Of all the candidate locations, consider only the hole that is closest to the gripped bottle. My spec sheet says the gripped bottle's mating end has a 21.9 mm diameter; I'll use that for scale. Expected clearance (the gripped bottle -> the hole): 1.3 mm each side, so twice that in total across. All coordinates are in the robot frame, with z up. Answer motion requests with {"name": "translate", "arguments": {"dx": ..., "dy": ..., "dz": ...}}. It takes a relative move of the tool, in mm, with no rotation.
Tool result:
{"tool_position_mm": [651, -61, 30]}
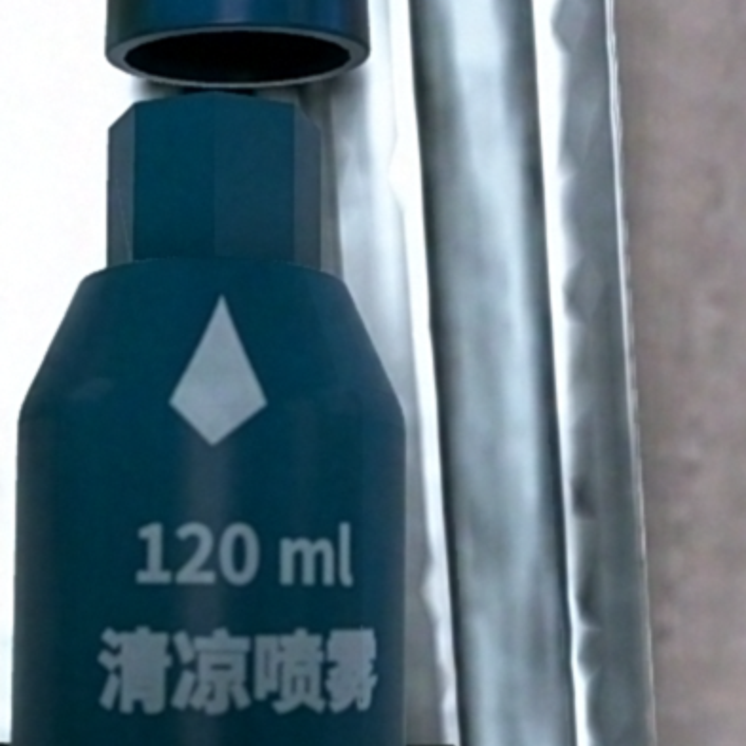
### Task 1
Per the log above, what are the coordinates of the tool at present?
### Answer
[651, -61, 30]
